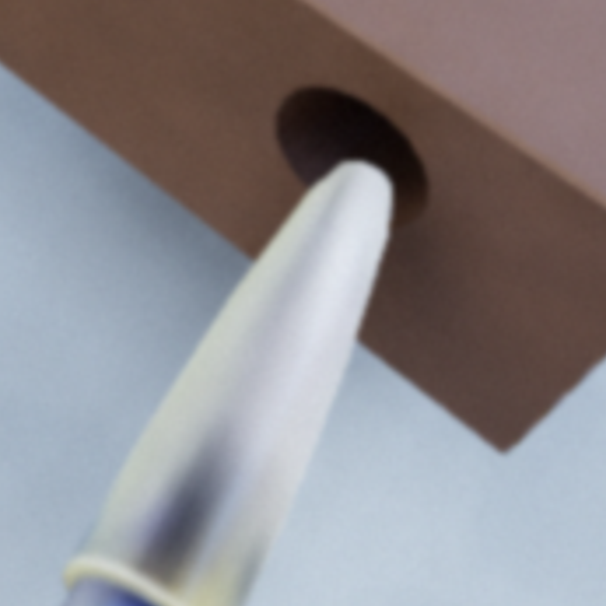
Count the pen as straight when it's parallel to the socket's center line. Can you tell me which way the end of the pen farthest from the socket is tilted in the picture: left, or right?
Right

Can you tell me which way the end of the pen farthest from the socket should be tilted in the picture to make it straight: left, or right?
Left

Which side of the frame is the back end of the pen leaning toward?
Right

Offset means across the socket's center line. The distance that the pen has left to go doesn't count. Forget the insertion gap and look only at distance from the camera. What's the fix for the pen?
Move it away from the camera.

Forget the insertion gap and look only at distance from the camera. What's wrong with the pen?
Too close to the camera.

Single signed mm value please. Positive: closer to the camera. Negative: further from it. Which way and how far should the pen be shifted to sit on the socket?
-4.1

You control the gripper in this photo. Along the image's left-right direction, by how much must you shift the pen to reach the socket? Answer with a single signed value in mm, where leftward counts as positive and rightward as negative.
+1.9 mm

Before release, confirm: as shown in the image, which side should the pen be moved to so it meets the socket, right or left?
Left

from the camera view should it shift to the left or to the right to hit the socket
to the left
